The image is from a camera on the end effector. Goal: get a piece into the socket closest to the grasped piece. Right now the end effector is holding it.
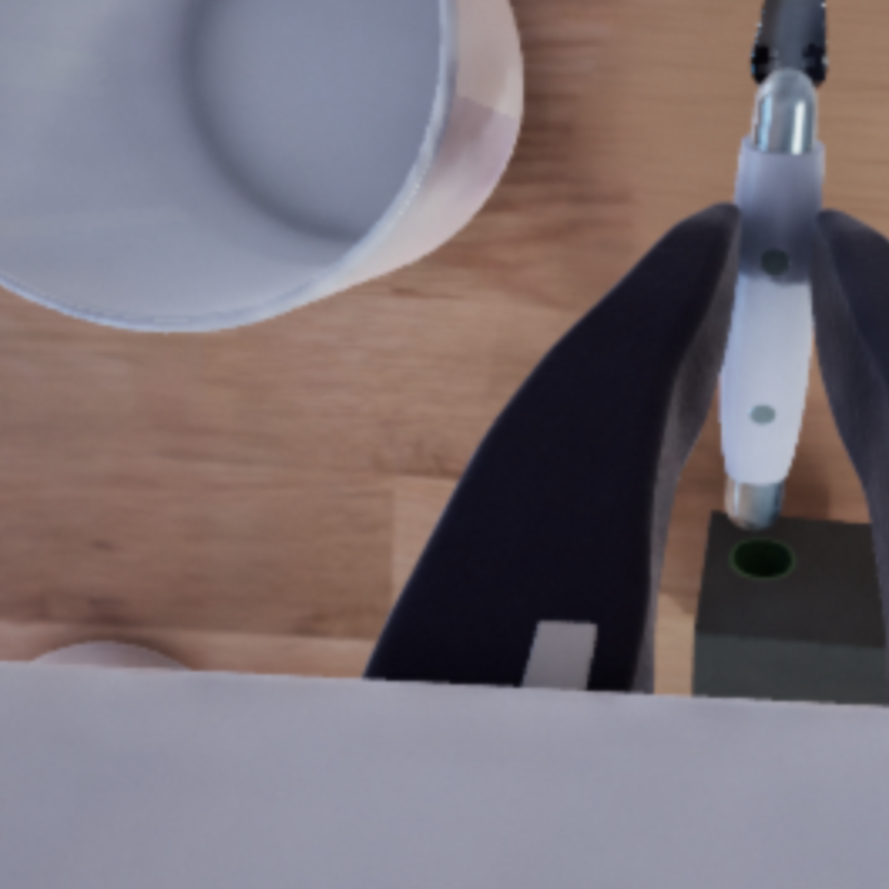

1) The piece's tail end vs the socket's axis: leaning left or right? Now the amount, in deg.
0 degrees
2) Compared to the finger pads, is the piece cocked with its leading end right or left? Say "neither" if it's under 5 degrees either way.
neither
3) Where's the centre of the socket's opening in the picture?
(762, 559)
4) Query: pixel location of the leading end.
(752, 524)
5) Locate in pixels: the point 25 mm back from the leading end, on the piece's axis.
(758, 443)
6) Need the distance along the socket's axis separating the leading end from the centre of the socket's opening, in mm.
11
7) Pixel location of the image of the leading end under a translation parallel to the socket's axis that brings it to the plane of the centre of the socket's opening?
(749, 557)
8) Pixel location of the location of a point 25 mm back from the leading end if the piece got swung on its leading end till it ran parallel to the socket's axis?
(759, 442)
